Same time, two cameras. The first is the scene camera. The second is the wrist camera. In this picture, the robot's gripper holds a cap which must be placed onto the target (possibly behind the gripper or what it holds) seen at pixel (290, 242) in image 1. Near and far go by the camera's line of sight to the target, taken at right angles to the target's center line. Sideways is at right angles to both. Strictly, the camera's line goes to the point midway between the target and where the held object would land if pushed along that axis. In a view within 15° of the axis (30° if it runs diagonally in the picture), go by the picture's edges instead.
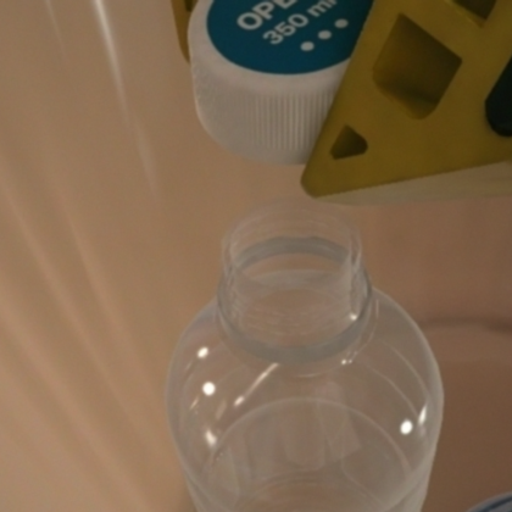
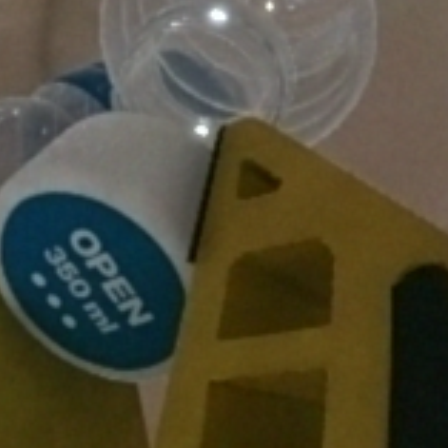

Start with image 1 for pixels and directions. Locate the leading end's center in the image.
(292, 92)

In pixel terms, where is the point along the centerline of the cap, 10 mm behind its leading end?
(291, 41)

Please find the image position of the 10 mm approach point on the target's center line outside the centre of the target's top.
(287, 202)

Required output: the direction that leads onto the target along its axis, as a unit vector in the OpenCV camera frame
[0.17, 0.65, 0.74]

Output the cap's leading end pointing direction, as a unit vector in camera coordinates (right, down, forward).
[0.14, 0.53, 0.83]

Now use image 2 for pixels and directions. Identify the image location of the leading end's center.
(144, 221)

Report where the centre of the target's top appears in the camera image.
(184, 113)

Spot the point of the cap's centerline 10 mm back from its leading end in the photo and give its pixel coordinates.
(108, 264)

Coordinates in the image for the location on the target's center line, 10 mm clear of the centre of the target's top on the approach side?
(168, 138)

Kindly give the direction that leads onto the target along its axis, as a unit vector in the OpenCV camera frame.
[0.26, -0.44, 0.86]

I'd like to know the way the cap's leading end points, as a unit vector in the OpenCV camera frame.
[0.40, -0.44, 0.80]

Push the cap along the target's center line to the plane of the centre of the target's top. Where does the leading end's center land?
(198, 126)

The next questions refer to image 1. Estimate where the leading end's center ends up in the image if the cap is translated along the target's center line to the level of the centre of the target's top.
(299, 231)

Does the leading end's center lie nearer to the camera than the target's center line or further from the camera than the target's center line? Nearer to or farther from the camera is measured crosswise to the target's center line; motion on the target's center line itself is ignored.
further

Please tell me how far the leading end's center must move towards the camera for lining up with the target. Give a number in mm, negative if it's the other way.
+3

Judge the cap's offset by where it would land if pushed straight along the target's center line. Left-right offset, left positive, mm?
-2 mm

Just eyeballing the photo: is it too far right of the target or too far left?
It's too far right.

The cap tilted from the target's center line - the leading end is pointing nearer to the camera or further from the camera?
further

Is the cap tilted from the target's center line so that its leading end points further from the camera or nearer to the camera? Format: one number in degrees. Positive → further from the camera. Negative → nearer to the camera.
+9

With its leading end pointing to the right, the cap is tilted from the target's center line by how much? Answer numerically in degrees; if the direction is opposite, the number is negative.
-2

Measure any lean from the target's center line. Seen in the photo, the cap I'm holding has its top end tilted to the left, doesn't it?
No
